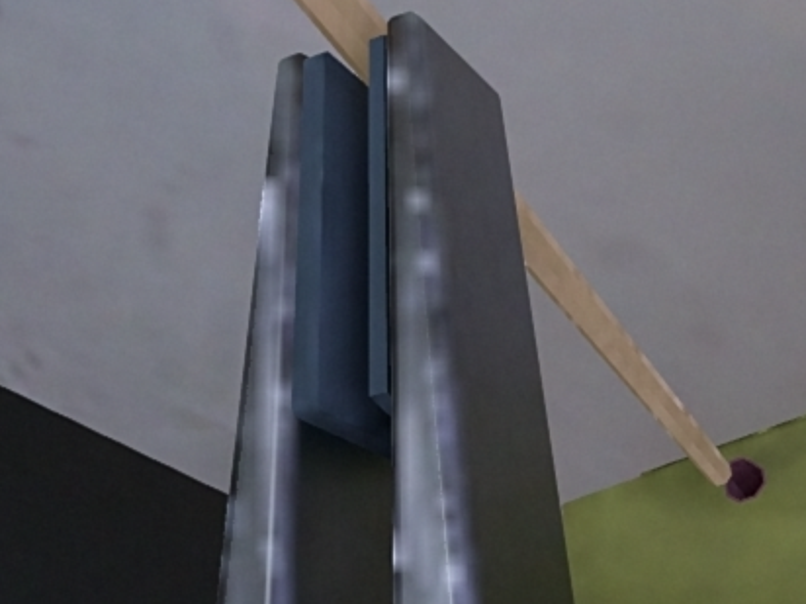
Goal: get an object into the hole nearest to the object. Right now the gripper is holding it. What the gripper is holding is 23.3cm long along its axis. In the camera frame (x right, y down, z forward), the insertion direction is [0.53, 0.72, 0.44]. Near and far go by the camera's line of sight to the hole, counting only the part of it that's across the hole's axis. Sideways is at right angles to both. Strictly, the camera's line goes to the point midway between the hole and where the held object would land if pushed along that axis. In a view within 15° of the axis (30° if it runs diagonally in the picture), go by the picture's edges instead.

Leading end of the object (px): (719, 470)
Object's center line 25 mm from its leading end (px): (663, 403)
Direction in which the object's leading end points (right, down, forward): [0.47, 0.67, 0.58]
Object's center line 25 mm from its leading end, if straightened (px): (652, 388)
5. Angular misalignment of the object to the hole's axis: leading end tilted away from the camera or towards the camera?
Away
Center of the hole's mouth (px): (744, 478)
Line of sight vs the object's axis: 32.4 deg
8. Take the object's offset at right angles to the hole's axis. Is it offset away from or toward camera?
Toward
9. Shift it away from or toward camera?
Away
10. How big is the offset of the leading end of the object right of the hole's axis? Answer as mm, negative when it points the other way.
-2.6
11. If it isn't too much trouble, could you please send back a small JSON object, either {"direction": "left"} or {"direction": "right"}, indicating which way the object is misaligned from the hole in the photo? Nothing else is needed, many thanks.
{"direction": "left"}
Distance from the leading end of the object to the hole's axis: 2.8 mm
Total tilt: 8.9 deg
